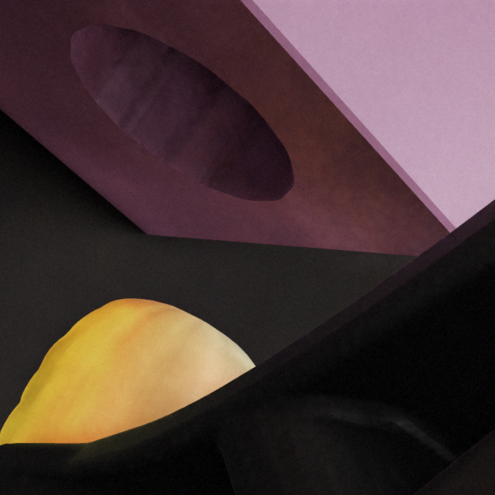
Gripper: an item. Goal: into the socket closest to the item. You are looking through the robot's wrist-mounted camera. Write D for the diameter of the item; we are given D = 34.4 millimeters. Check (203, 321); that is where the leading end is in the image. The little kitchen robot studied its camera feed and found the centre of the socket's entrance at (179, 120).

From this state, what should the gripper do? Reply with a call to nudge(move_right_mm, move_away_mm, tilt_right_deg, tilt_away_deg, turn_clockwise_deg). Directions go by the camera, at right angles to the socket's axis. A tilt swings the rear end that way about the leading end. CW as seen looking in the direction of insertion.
nudge(-18.6, -1.7, -3, -3, 0)
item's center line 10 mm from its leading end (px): (168, 382)
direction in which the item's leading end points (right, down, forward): [0.50, -0.86, 0.07]
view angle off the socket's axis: 69°
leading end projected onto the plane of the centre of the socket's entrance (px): (284, 196)
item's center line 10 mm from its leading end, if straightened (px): (165, 379)
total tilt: 4°
